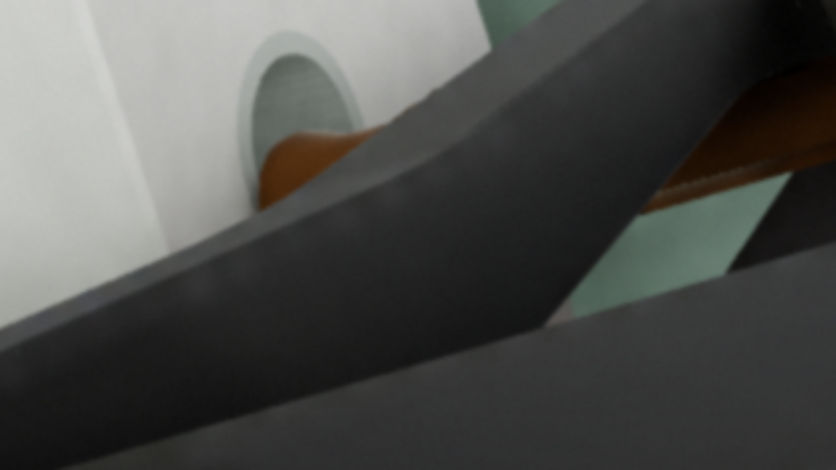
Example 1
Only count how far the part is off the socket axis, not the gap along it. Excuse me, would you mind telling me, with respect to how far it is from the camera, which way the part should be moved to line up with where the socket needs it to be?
Farther from the camera
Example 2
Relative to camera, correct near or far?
Far
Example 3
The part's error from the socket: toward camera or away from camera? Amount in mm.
Toward camera, 3.8 mm.
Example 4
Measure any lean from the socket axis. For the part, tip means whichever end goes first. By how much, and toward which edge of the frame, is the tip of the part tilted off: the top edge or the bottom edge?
5° toward the bottom edge
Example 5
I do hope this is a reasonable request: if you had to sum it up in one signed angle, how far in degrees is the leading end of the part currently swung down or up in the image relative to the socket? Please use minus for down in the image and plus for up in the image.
-5°
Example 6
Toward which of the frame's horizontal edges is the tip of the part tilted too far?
Toward the bottom edge
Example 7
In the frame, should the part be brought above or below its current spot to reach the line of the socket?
Above
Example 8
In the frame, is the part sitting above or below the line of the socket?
Below
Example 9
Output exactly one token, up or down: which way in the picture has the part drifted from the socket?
down
